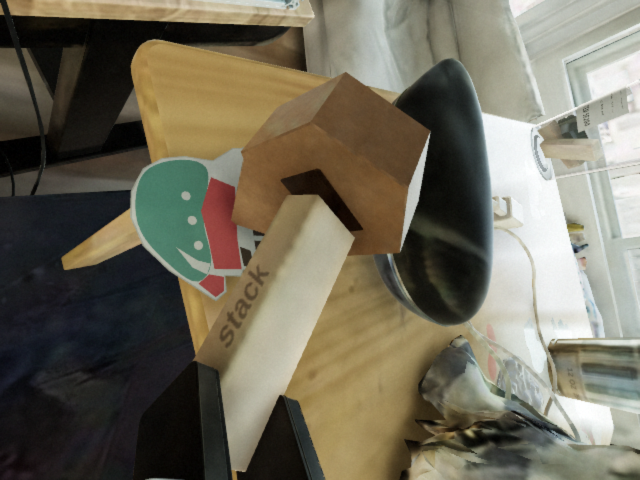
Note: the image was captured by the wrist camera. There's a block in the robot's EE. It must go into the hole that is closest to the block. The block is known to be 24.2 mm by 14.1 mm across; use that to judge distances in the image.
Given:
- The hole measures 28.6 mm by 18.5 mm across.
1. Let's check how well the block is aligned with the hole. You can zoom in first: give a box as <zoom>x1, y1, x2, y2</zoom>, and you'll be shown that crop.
<zoom>160, 100, 500, 440</zoom>
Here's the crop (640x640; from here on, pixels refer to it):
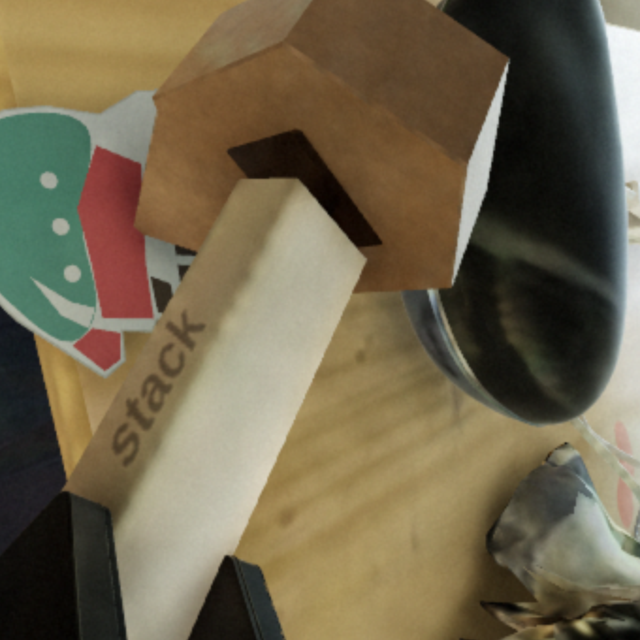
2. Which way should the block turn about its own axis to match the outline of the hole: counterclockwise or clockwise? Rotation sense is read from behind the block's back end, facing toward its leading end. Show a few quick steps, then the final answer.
Across its leading end, its midline runs from [267, 176] to [338, 256]
Matched to the hole, that would run from [262, 177] to [343, 257]
So it's rolled about 6° clockwise
=> Counterclockwise
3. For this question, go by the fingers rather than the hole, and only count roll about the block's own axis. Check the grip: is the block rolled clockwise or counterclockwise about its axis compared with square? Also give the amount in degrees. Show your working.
Across its leading end, its midline runs from [267, 176] to [338, 256]
Square in the fingers, that would run from [259, 177] to [346, 257]
So it's rolled about 9° clockwise
=> Clockwise, 9°
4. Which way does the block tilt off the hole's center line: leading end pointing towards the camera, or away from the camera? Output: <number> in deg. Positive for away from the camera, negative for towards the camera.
-10
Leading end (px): [305, 219]
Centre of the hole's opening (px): [305, 197]
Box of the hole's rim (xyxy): [224, 127, 384, 253]
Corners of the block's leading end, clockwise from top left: [238, 177], [298, 176], [368, 259], [310, 254]
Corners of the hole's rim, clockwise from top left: [224, 149], [299, 127], [384, 244], [310, 253]
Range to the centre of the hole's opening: 11.9 cm
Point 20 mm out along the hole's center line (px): [258, 282]
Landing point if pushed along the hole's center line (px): [316, 199]
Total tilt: 10°
